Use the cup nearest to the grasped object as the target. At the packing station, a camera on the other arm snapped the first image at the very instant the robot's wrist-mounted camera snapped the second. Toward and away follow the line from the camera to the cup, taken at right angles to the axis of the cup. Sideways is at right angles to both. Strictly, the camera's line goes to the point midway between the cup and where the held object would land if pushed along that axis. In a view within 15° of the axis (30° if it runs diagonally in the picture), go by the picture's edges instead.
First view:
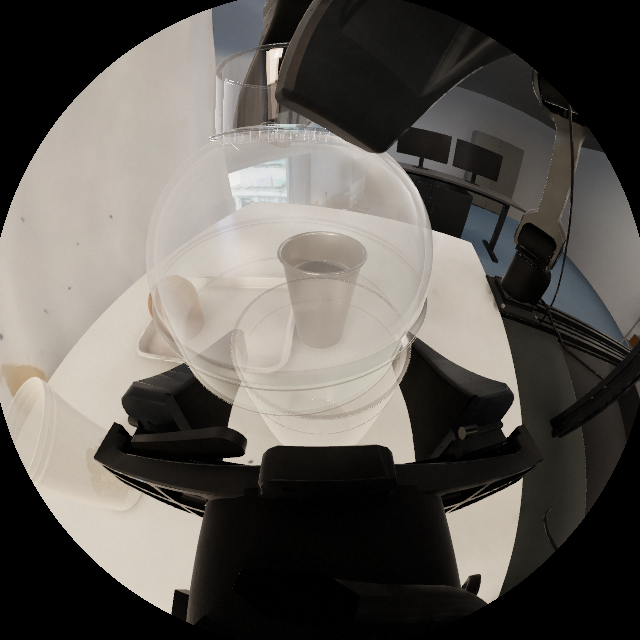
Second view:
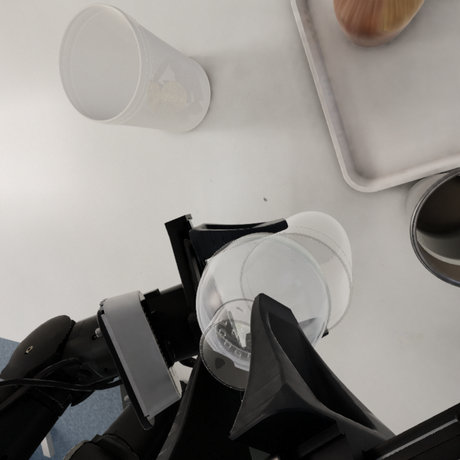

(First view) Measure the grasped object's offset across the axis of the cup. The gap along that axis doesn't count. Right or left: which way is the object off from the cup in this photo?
It's off to the left.

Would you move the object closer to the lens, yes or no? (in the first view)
No

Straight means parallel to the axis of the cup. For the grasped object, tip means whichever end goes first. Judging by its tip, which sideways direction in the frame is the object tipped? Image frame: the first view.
Left

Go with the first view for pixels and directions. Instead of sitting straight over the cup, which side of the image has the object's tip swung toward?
Left

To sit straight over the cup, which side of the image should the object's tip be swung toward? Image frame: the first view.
Right

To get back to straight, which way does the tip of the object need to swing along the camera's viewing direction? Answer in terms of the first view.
Away from the camera

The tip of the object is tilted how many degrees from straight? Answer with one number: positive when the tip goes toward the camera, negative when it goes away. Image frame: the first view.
+3°
